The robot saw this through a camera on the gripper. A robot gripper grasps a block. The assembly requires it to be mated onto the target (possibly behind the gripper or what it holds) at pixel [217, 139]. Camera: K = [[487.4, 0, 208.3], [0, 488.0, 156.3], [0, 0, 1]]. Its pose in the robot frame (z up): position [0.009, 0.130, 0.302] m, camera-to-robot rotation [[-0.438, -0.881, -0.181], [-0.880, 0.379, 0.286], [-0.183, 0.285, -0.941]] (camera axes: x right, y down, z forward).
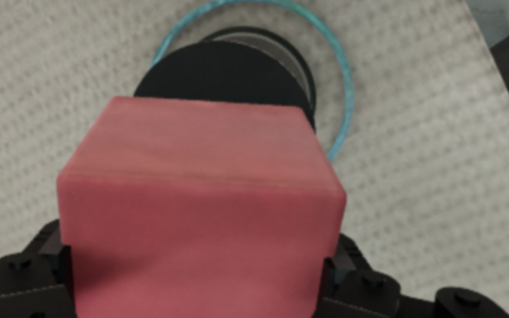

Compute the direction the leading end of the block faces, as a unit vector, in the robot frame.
[0.17, 0.10, -0.98]
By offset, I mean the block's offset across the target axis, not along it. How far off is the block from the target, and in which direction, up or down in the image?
10.8 mm down
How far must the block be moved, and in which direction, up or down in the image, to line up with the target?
10.8 mm up
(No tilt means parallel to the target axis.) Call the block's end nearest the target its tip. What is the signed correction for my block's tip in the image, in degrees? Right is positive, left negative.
10°
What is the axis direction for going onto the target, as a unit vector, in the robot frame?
[0.00, 0.00, -1.00]
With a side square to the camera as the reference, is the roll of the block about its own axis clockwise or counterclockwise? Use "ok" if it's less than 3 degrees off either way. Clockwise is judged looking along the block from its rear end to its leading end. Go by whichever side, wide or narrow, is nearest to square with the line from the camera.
ok
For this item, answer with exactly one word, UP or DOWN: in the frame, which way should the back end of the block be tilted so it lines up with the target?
UP
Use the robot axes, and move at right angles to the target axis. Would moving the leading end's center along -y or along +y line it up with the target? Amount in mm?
6.7 mm -y
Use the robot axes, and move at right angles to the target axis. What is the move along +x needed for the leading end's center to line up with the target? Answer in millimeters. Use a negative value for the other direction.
8.7
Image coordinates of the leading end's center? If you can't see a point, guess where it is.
[199, 185]
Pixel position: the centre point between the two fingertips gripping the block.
[199, 240]
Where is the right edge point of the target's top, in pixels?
[316, 144]
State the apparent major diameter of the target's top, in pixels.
193
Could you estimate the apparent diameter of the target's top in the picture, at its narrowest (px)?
183
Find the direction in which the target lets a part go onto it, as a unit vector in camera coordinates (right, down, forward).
[0.18, -0.28, 0.94]
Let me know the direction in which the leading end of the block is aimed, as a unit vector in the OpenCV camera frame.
[0.01, -0.39, 0.92]
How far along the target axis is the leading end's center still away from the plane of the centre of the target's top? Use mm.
29.1 mm
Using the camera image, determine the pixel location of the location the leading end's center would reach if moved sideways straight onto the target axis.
[205, 158]
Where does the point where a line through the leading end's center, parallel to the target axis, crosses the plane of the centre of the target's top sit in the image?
[212, 162]
